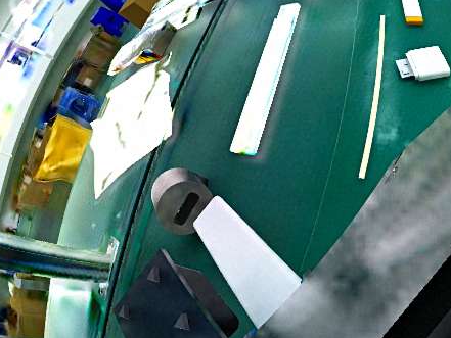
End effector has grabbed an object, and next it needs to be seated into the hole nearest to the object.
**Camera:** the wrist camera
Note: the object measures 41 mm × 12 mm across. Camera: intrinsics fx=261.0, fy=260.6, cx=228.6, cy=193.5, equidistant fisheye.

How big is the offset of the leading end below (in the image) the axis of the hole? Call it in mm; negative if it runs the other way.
-12.5

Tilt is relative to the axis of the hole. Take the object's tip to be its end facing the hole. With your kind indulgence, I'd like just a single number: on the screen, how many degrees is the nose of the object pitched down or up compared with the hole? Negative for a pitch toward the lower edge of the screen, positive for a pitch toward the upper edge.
-2°

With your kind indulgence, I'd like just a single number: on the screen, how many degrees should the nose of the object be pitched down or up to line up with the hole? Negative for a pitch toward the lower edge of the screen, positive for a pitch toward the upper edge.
+2°

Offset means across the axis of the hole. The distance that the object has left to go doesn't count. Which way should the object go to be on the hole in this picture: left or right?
left

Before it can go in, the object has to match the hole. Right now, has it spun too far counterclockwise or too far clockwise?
clockwise

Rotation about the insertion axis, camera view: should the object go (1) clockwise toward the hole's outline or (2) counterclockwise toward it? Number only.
2

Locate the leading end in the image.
(208, 212)

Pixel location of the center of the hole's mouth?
(186, 209)

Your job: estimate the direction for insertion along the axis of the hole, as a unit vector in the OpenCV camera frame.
[-0.39, -0.38, 0.84]

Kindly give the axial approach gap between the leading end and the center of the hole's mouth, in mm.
40.5 mm

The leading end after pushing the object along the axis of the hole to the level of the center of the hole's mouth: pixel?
(197, 197)

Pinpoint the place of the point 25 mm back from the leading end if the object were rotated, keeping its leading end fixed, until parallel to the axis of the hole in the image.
(216, 224)
